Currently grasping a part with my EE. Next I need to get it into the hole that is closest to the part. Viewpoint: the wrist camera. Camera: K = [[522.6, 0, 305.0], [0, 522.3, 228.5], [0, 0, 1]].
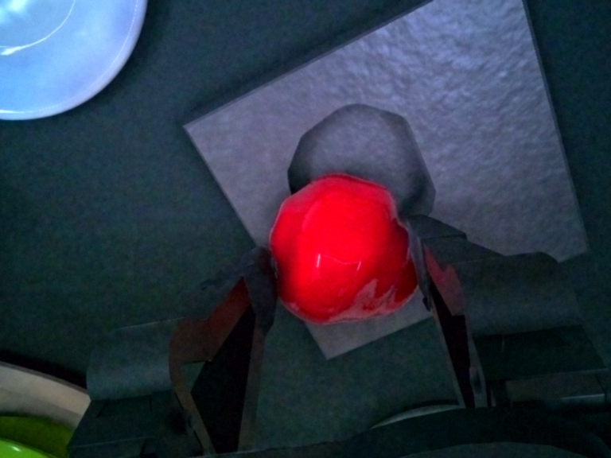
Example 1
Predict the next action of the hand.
Tilt the part's rear end 7° right and 3° to the far side, pivoting on its leading end. Move the part 12.6 mm right and 14.6 mm to the near side. Then push it straight in.
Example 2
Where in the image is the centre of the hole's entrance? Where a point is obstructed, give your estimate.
(362, 184)
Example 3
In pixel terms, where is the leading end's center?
(345, 248)
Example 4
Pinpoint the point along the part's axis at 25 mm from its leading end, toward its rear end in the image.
(345, 289)
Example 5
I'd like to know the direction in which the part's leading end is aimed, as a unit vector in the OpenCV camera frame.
[0.07, -0.46, 0.89]
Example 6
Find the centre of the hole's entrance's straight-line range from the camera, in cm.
18.6 cm
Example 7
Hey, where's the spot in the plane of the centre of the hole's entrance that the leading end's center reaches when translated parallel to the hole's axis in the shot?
(340, 229)
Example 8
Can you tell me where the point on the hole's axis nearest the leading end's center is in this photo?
(368, 200)
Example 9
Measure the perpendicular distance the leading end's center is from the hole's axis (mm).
19.3 mm
